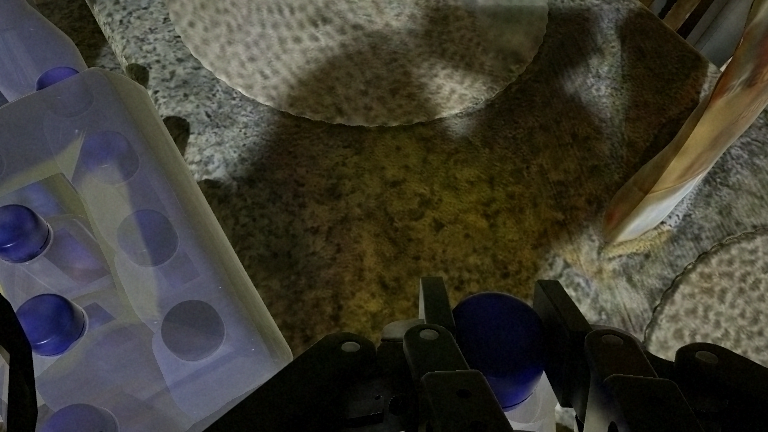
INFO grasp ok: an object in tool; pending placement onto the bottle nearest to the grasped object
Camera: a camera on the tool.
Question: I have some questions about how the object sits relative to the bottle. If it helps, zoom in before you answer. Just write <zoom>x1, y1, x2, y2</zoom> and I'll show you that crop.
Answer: <zoom>400, 202, 630, 432</zoom>
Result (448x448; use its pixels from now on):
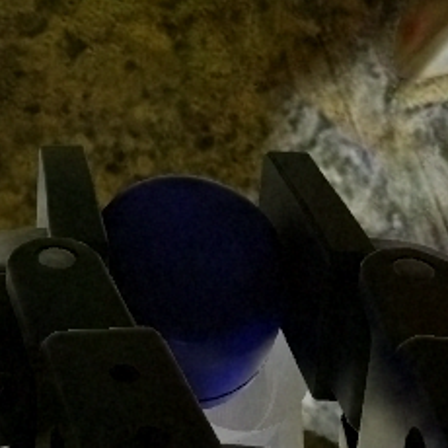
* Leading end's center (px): (172, 315)
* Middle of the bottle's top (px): (234, 345)
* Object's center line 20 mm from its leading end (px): (191, 253)
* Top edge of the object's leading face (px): (160, 230)
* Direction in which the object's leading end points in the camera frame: [0.01, 0.67, 0.75]
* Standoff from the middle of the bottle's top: 5 mm
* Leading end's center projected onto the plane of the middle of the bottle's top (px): (163, 322)

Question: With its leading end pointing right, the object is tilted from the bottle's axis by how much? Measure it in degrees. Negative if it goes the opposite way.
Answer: 6

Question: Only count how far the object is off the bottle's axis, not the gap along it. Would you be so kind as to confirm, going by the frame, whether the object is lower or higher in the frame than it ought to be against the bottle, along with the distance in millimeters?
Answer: Higher, 4 mm

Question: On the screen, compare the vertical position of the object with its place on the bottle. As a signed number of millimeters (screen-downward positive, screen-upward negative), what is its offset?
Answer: -4 mm

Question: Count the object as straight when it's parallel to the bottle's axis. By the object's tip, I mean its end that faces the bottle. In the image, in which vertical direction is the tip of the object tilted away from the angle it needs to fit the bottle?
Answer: Down
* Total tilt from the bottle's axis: 14°
